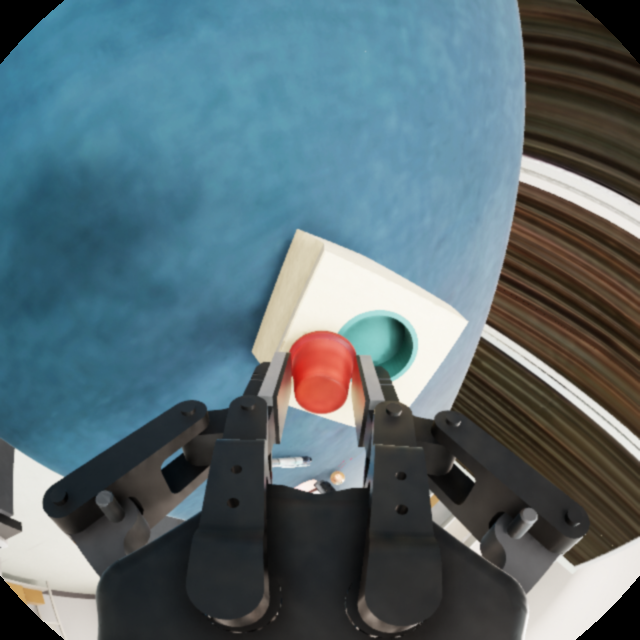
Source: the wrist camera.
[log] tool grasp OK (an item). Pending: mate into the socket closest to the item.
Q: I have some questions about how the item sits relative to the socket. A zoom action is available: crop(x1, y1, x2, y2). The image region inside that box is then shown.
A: crop(210, 230, 480, 500)
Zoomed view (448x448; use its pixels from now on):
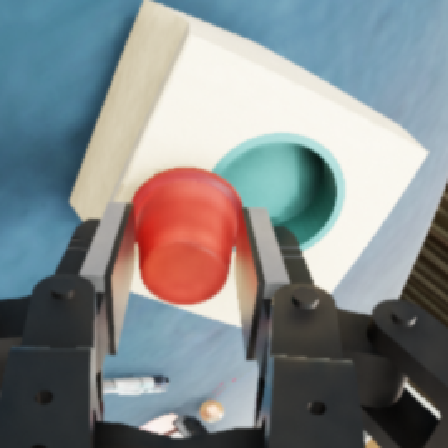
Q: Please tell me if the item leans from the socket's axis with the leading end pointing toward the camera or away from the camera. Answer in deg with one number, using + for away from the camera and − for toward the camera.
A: -1.1
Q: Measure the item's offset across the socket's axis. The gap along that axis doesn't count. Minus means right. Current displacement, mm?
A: 26.5 mm
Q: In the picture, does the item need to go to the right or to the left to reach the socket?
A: It needs to go to the right.
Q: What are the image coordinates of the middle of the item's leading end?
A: (186, 217)
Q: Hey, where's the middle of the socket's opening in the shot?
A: (275, 201)
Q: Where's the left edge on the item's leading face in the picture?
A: (130, 225)
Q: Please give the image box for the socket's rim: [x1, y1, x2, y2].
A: [212, 142, 337, 252]
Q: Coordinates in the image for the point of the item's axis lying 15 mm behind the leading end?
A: (185, 248)
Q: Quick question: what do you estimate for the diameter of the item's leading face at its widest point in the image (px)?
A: 115 px
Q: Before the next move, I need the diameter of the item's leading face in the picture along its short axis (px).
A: 96 px
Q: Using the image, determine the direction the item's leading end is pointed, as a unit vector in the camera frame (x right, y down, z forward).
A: [0.03, -0.42, 0.91]
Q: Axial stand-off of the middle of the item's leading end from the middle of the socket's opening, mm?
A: 1.8 mm
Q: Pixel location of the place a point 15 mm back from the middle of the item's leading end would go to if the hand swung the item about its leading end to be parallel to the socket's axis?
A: (186, 247)
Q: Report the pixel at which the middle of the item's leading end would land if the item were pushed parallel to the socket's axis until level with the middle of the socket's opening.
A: (186, 214)
